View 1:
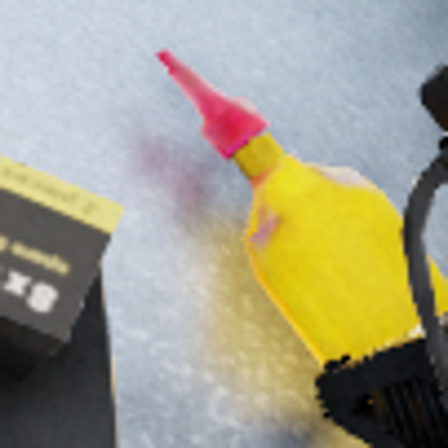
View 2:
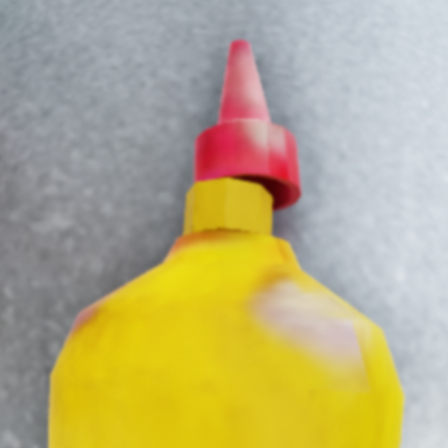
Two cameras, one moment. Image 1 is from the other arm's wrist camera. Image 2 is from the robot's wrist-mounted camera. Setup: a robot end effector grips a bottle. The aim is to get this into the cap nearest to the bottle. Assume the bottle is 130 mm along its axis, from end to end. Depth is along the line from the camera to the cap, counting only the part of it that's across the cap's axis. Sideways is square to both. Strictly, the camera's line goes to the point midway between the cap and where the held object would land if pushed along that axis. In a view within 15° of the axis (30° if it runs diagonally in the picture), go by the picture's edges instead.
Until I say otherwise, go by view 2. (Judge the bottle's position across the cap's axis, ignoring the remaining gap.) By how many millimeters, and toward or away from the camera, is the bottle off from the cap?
3.1 mm toward the camera.
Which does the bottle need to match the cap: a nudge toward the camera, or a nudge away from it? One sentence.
It needs a nudge away from the camera.
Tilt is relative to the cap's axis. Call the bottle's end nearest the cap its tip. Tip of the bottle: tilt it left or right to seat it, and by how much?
Left by 3°
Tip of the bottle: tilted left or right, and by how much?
Right by 3°
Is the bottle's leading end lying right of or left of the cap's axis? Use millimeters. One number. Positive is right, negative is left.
-3.4
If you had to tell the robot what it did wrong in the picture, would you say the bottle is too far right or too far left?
I'd say it's too far left.
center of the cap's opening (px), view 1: (247, 142)
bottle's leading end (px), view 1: (249, 145)
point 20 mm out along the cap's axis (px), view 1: (291, 191)
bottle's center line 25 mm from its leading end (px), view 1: (300, 210)
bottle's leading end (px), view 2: (229, 195)
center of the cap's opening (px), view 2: (247, 194)
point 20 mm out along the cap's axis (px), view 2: (248, 298)
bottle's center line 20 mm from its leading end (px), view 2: (223, 302)
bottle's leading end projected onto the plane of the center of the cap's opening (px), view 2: (229, 188)
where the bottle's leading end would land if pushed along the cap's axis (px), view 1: (246, 141)
